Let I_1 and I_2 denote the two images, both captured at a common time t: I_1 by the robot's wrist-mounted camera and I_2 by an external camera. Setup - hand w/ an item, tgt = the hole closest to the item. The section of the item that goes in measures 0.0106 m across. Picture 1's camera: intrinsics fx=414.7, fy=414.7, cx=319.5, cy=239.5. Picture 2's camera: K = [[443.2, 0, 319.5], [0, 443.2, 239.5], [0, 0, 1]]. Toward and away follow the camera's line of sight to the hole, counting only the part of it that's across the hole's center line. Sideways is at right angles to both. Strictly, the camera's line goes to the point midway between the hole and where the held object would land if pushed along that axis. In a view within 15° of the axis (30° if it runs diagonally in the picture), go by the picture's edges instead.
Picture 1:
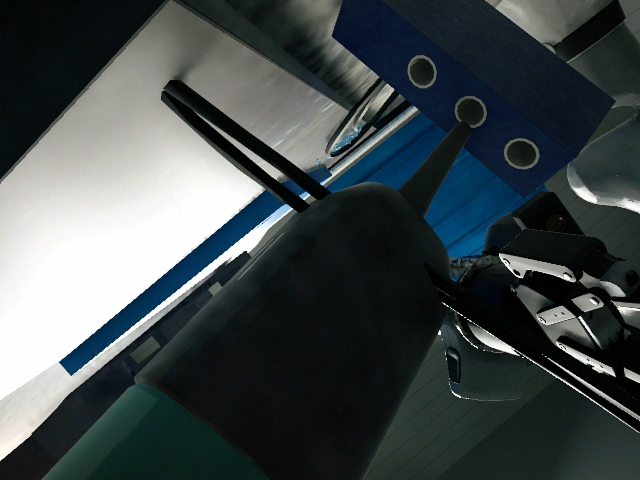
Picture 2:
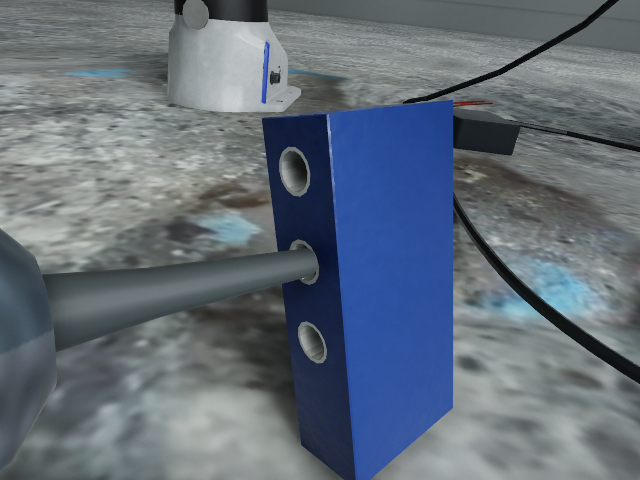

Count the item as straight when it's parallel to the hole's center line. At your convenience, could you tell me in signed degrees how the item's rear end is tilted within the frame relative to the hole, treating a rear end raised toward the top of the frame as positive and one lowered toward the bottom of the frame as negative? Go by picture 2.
+7°
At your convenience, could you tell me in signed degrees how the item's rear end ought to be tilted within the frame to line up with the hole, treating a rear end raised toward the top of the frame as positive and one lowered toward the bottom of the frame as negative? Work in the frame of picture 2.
-7°
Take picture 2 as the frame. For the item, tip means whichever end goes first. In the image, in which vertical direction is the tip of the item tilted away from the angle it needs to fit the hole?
Down
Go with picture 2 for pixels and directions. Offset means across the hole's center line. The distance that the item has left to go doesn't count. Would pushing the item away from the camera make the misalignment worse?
No
